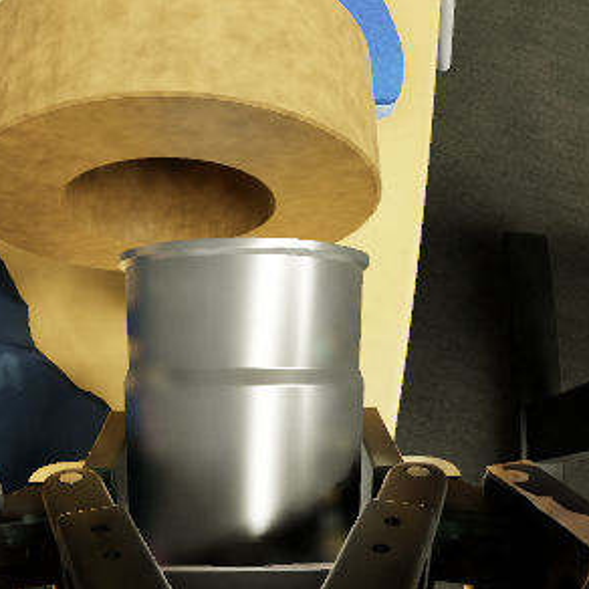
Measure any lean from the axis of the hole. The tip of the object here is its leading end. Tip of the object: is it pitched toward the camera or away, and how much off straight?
Toward, 12°
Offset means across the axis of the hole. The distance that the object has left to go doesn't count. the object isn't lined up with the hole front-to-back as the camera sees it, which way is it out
forward, toward the camera
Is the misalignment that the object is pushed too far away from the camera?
No
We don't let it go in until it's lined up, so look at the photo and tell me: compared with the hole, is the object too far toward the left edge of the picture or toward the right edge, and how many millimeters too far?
Toward the right edge, 19.1 mm
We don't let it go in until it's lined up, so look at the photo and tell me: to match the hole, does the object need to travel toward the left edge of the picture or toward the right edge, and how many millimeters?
Toward the left edge, 19.1 mm
